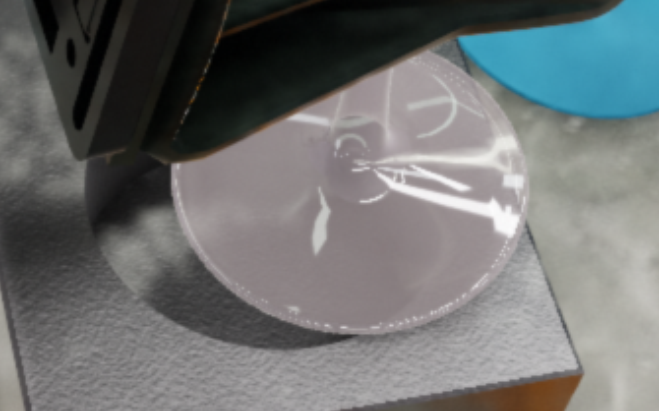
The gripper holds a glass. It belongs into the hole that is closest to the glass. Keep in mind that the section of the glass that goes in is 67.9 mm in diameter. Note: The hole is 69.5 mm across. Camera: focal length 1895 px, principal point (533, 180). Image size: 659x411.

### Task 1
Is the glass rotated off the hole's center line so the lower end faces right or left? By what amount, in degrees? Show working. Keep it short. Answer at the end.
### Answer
Lower end at (351, 180)
20 mm back along its center line: (361, 120)
If it were straight, that would be at (370, 117)
The difference has a component of 7.6 px left
At about 5.49 px/mm, that's 7.6 / 5.49 = 1.4 mm
Its top leans asin(1.4 / 20) = 4° that way, so its lower end points right
=> 4 degrees right
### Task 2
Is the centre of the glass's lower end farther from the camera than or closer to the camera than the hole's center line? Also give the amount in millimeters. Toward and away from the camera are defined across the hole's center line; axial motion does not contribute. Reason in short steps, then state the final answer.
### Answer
Lower end at (351, 180), hole at (270, 192)
Gap along the axis ≈ 5.7 mm
Pushed straight in, it lands at (346, 197)
Its miss has a component of 14.6 px farther from the camera
Scale that way ≈ 4.2 px/mm
Offset = 14.6 / 4.2 = 3.5 mm
=> 3.5 mm farther
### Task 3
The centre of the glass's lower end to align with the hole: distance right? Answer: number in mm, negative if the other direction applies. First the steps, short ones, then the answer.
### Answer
Lower end at (351, 180), hole at (270, 192)
Gap along the axis ≈ 5.7 mm
Pushed straight in, it lands at (346, 197)
Its miss has a component of 75.2 px right
Scale that way ≈ 5.22 px/mm
Offset = 75.2 / 5.22 = 14.4 mm
=> -14.4
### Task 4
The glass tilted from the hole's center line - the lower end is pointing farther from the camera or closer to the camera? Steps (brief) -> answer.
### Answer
If it were straight, the glass would be seen about 37° from end-on
It's seen about 33° from end-on
Its top leans 37 - 33 = 4° closer to the camera, so its lower end points farther from the camera
=> farther
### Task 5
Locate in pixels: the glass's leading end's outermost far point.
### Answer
(385, 43)
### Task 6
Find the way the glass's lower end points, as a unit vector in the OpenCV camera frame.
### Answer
[-0.17, 0.54, 0.82]
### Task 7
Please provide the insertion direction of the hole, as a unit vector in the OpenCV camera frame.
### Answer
[-0.24, 0.57, 0.78]
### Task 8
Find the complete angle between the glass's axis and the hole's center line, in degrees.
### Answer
5
